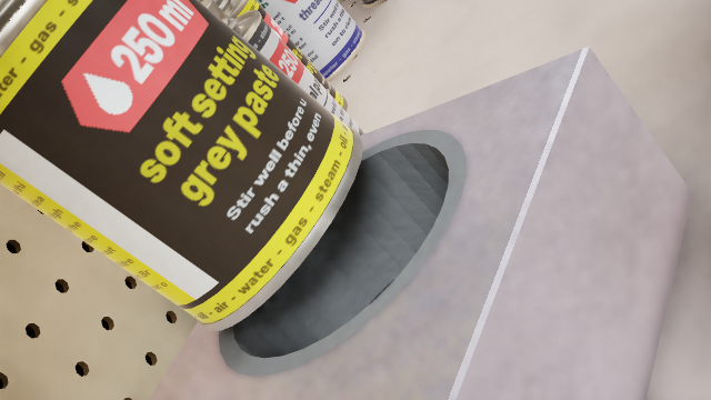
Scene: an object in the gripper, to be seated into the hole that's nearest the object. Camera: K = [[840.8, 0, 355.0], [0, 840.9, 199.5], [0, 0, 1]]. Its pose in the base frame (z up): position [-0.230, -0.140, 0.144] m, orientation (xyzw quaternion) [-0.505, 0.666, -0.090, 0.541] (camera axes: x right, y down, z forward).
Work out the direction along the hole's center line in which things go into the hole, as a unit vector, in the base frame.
[0.00, 0.00, -1.00]
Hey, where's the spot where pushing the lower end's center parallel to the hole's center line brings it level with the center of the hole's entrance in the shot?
(303, 249)
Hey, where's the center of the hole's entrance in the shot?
(335, 243)
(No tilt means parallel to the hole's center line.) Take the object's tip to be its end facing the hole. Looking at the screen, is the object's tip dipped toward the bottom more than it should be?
No
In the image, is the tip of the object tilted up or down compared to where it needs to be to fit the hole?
up
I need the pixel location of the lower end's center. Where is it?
(280, 226)
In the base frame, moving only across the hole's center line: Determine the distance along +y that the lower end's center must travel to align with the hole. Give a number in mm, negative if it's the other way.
-13
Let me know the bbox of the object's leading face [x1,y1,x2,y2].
[202, 129, 363, 332]
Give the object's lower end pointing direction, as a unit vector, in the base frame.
[-0.01, -0.15, -0.99]
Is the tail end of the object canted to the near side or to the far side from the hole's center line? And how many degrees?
5° to the far side
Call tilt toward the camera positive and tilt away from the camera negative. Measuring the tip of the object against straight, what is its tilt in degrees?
+5°
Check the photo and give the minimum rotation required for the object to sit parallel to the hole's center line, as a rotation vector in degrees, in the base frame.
[8, 0, 0]
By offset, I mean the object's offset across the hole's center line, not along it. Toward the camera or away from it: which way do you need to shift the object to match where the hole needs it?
Toward
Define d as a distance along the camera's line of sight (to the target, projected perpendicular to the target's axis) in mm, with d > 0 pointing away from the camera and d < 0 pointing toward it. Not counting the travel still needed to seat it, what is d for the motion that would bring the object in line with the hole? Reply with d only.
-12
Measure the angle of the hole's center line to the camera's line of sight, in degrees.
65
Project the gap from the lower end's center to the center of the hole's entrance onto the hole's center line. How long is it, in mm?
9 mm
